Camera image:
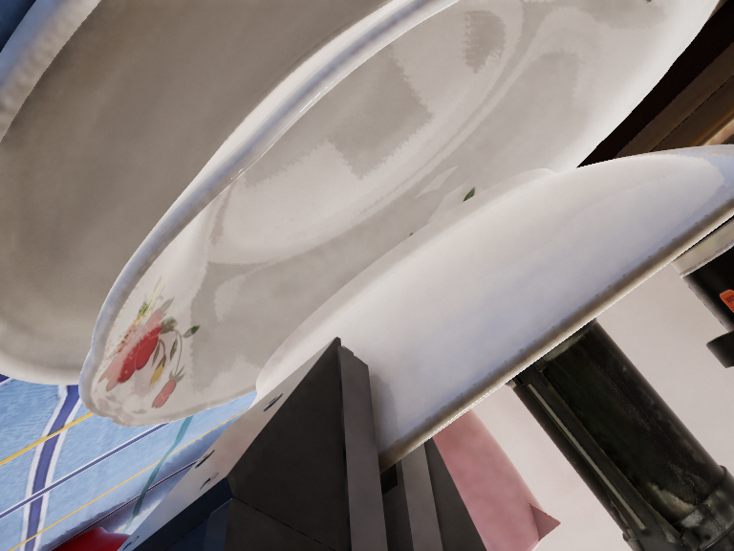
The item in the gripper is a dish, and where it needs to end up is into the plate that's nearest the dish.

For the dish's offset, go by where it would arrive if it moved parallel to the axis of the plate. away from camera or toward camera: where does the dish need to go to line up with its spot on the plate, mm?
toward camera, 9.9 mm

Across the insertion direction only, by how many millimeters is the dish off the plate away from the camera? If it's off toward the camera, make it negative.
+9.9 mm

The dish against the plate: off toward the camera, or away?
away

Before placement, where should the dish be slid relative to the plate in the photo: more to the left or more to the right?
It should be slid more to the right.
